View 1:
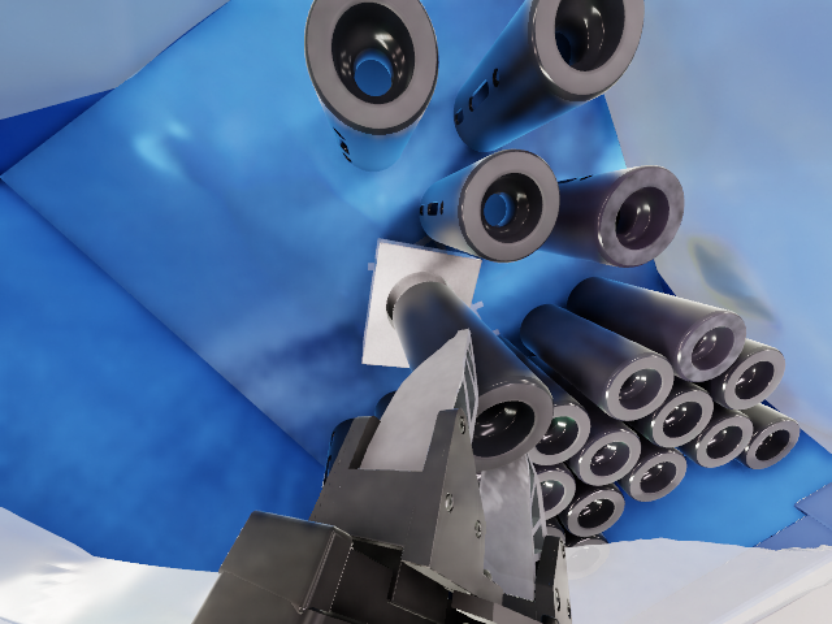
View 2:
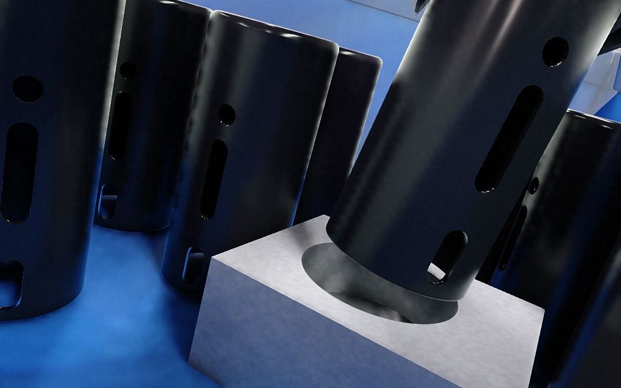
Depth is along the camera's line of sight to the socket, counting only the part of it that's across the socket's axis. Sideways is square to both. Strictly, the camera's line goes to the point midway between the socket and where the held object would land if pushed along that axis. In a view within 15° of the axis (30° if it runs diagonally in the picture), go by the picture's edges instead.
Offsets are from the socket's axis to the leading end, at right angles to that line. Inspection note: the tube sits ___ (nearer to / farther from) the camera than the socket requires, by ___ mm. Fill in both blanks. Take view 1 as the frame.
Farther from, 3.3 mm

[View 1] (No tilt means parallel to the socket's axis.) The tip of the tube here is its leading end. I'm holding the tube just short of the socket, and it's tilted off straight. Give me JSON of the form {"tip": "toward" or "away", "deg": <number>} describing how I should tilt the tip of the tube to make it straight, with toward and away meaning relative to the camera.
{"tip": "away", "deg": 9}

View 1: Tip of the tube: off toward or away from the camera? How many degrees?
Toward, 9°
